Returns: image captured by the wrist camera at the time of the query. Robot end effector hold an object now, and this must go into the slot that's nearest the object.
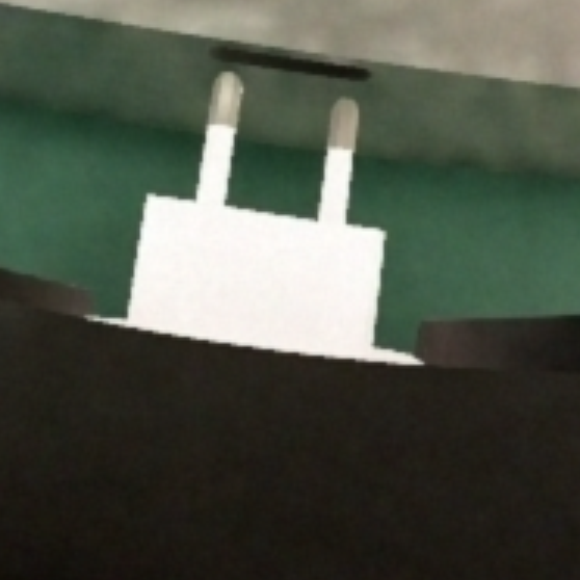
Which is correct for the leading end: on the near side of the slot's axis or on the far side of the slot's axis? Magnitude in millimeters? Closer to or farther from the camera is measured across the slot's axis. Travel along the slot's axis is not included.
near side, 0.1 mm
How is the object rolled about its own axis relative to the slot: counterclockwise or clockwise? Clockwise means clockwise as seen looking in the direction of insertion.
clockwise
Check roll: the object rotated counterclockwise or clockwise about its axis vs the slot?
clockwise
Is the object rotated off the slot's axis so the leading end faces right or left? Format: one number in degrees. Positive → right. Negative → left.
1
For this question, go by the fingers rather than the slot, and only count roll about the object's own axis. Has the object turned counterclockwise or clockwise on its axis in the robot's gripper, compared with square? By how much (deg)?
clockwise, 20 deg
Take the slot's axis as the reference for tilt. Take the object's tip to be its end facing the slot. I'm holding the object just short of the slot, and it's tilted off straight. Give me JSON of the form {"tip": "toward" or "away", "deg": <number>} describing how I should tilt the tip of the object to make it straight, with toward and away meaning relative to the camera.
{"tip": "away", "deg": 6}
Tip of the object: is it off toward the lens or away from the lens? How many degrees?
Toward the lens, 6°
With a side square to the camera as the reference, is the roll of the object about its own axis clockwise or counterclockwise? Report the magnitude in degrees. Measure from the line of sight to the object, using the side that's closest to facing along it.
clockwise, 23 deg
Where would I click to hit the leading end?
(290, 87)
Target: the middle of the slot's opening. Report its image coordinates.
(290, 64)
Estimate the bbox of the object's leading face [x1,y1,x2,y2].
[213, 68, 363, 103]
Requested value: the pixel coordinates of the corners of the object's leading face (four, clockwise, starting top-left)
(213, 72), (223, 68), (363, 100), (350, 103)
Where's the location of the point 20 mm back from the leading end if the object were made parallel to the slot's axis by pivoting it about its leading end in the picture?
(272, 232)
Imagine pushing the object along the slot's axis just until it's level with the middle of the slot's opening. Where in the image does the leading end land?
(292, 64)
